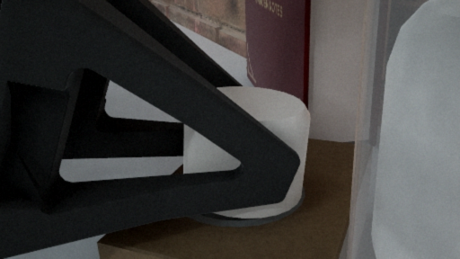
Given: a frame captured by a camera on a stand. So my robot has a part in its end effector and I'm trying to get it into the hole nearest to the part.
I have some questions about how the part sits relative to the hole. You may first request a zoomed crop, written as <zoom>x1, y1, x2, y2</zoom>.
<zoom>130, 19, 370, 259</zoom>
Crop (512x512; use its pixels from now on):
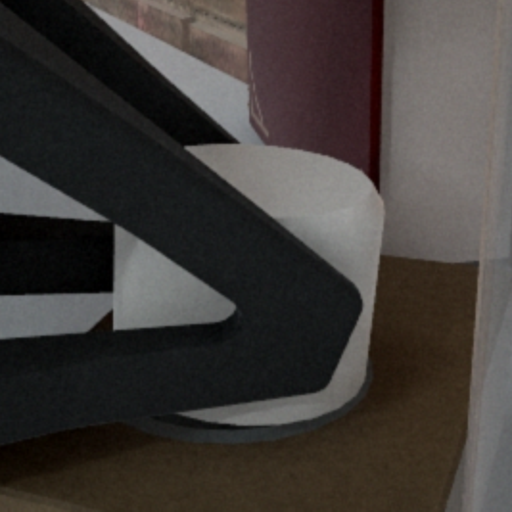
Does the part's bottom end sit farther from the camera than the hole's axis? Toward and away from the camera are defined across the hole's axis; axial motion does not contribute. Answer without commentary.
no
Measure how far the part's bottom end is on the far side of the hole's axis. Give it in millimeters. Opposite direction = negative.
-6
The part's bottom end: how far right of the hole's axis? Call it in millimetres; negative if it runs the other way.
+2
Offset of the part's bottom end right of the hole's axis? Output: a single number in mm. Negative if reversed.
+2
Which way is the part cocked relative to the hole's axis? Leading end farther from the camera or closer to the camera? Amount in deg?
1° closer
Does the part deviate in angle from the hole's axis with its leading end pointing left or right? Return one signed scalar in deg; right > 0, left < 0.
-4
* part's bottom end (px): (238, 359)
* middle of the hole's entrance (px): (226, 365)
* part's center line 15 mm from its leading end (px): (242, 268)
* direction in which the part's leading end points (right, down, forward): [-0.03, 0.93, 0.37]
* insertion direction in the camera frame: [0.04, 0.92, 0.38]
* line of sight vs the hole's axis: 60°
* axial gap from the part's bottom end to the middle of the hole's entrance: 4 mm
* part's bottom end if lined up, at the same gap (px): (225, 342)
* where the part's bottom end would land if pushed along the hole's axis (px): (239, 382)
